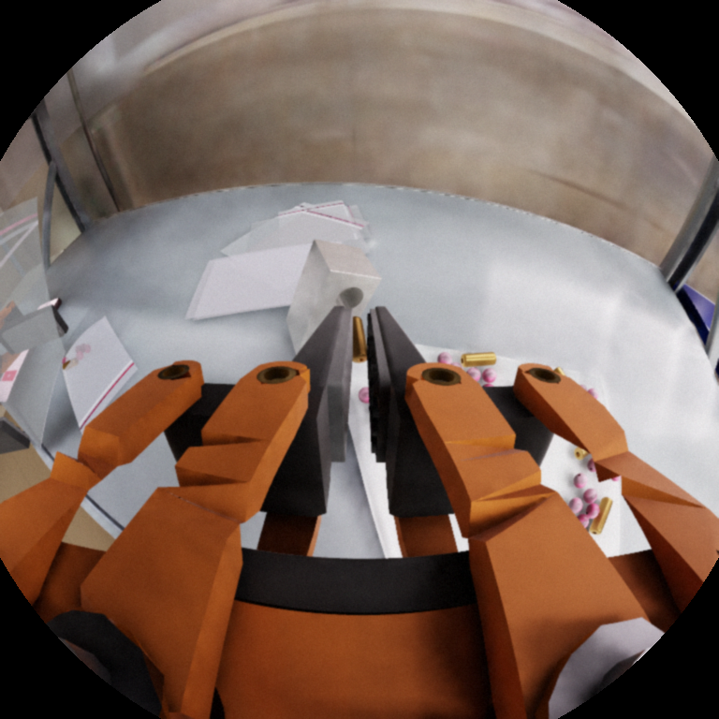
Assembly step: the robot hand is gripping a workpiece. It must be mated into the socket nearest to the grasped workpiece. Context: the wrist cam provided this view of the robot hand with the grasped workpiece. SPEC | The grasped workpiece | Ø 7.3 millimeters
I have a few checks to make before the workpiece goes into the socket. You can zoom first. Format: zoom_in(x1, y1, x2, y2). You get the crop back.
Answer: zoom_in(300, 270, 410, 380)
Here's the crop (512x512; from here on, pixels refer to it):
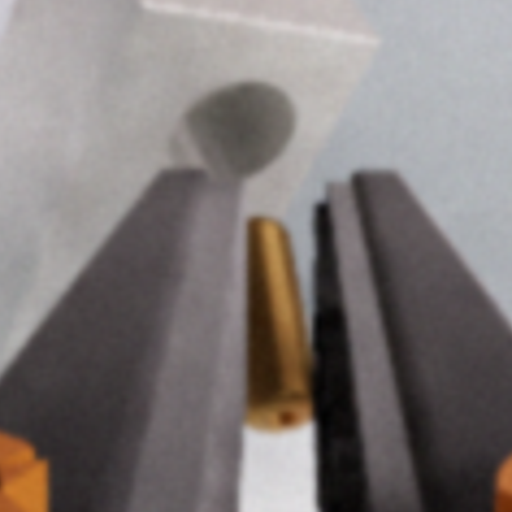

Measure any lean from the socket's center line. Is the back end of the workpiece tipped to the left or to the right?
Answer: left

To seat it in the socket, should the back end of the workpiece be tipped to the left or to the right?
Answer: right

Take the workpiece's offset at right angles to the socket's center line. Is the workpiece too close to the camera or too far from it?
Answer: Too far

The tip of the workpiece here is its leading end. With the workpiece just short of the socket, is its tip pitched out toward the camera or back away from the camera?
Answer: Out toward the camera

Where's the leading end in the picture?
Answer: (250, 234)

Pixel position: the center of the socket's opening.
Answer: (233, 135)

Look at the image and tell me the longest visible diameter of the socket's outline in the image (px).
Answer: 134

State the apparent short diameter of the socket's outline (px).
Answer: 93

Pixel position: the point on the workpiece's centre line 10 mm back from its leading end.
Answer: (266, 326)

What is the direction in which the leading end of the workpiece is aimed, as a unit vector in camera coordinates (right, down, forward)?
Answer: [-0.15, -0.89, 0.43]

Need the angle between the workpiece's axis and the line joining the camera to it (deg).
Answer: 57

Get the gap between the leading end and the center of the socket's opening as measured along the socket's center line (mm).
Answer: 10

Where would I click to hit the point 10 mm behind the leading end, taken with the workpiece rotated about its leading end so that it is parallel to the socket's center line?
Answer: (288, 311)

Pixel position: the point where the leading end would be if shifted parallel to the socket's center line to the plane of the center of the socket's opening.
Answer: (217, 168)
